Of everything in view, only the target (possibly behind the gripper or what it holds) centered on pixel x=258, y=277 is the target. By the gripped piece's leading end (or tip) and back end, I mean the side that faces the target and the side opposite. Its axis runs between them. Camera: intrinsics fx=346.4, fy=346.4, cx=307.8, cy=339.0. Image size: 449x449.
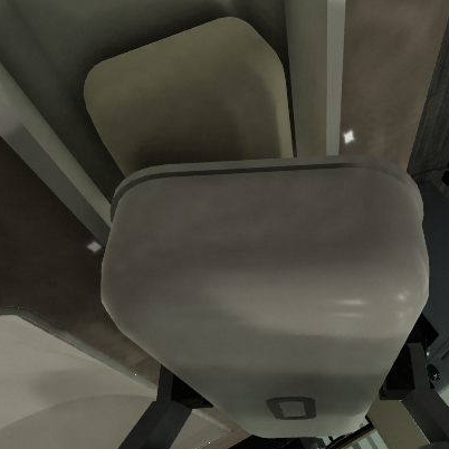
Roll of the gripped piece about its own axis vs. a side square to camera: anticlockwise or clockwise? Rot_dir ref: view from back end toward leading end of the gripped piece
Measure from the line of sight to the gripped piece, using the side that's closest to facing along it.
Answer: Anticlockwise

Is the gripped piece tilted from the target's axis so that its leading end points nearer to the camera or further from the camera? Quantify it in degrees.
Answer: 6° further

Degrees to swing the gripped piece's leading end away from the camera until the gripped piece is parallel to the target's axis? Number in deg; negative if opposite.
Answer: -6

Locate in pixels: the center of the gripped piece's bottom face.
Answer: [292, 339]

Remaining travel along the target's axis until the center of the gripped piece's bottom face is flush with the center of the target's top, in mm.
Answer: 20.3 mm

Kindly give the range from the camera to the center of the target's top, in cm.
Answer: 12.7 cm

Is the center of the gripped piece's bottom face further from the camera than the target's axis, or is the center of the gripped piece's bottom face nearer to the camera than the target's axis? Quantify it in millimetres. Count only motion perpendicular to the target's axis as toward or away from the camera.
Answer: 17.4 mm further

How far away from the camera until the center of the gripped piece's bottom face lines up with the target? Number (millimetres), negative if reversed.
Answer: -17.4

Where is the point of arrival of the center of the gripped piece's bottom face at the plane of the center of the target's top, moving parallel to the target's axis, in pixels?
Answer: [268, 299]

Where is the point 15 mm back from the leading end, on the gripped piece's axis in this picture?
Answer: [292, 376]

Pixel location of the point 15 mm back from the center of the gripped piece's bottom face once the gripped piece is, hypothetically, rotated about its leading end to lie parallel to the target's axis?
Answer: [311, 371]

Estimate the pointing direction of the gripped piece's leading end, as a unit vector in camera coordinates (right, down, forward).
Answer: [-0.03, -0.91, 0.40]

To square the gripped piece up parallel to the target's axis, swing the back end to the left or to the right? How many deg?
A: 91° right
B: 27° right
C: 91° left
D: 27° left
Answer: B

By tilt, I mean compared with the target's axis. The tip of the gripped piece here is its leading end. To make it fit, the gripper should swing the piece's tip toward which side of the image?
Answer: Left
